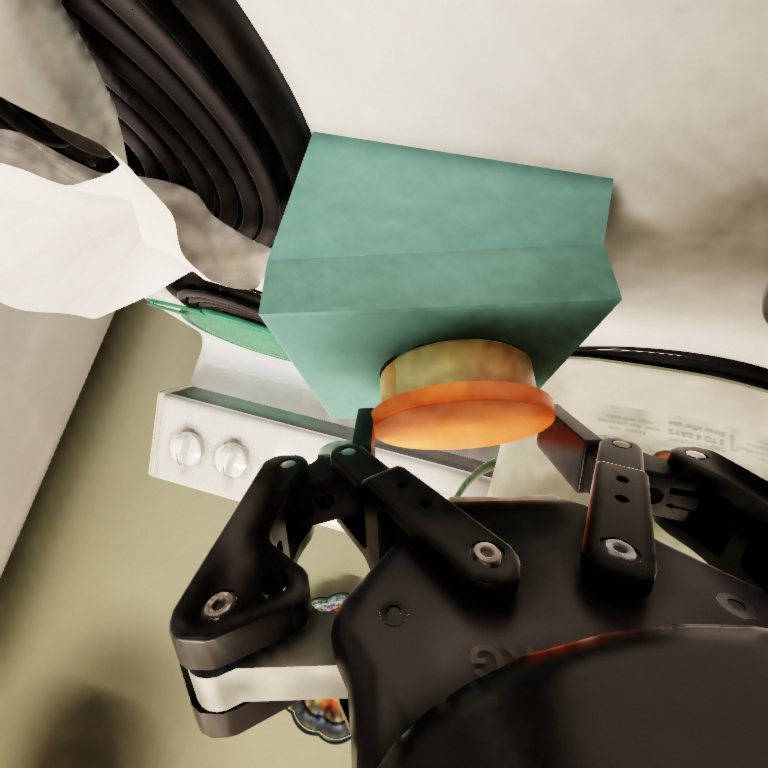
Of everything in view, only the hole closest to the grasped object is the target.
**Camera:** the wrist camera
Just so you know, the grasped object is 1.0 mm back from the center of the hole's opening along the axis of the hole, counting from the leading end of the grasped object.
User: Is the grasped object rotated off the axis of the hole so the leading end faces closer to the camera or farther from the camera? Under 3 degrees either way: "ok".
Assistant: ok
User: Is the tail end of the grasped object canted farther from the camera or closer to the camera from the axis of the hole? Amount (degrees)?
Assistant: 0 degrees
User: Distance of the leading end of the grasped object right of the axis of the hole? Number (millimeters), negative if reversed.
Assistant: 0
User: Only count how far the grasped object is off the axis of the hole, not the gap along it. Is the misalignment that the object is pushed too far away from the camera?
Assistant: No
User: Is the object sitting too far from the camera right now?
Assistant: No
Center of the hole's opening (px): (453, 375)
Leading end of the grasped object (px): (453, 374)
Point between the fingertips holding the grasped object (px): (452, 415)
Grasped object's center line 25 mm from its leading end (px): (458, 425)
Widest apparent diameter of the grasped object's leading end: 149 px
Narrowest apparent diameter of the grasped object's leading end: 60 px
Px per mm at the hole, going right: 2.1
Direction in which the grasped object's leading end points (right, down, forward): [-0.02, -0.92, 0.39]
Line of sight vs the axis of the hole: 66 degrees
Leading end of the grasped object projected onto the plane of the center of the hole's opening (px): (452, 372)
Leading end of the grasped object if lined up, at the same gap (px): (453, 377)
